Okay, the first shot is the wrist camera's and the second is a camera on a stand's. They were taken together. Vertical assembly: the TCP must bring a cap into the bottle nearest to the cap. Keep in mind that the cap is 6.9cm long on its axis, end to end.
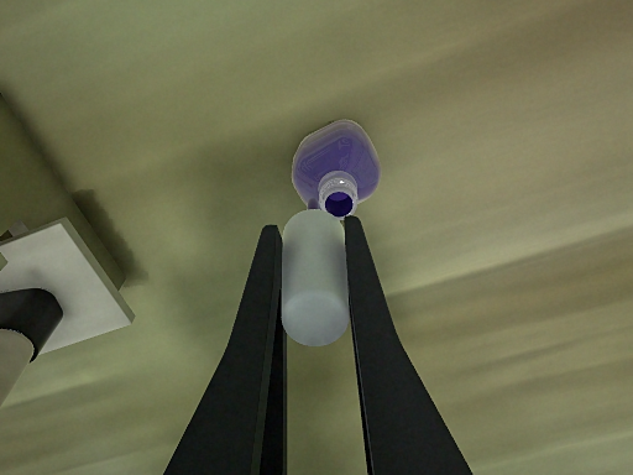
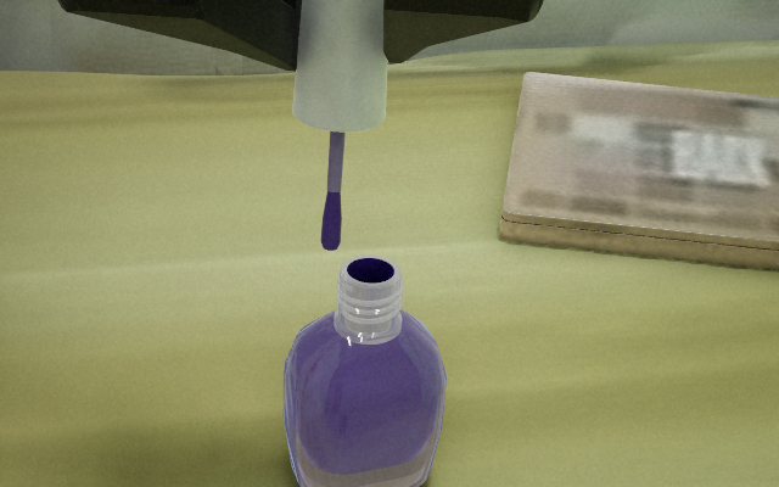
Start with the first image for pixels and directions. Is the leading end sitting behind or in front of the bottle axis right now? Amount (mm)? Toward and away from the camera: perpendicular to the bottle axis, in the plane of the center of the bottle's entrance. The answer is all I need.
In front, 2 mm

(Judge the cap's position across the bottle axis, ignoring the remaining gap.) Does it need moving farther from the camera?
Yes.
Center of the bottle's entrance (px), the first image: (339, 204)
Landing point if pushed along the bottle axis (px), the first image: (313, 198)
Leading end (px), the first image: (313, 202)
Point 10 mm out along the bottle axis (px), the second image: (373, 225)

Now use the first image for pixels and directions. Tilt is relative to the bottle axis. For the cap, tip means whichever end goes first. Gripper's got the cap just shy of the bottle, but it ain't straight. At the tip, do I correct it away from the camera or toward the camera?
Toward

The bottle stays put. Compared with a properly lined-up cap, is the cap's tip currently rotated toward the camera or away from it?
The tip is rotated 5° away from the camera.
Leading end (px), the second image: (330, 247)
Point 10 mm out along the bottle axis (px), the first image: (340, 218)

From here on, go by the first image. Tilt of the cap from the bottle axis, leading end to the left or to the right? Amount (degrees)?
Left, 1 degree
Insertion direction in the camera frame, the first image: [0.00, -0.49, 0.87]

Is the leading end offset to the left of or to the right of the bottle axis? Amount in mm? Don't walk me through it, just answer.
Left, 8 mm

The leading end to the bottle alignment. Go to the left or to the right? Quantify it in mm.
Right, 8 mm
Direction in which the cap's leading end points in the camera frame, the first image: [-0.01, -0.41, 0.91]
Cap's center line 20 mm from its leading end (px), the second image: (336, 153)
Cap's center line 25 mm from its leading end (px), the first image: (313, 233)
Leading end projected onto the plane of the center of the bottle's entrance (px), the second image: (329, 258)
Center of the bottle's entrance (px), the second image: (370, 269)

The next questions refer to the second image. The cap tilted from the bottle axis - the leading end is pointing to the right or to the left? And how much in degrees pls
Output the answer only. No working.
Left, 2 degrees

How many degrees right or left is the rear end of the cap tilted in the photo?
2° right.
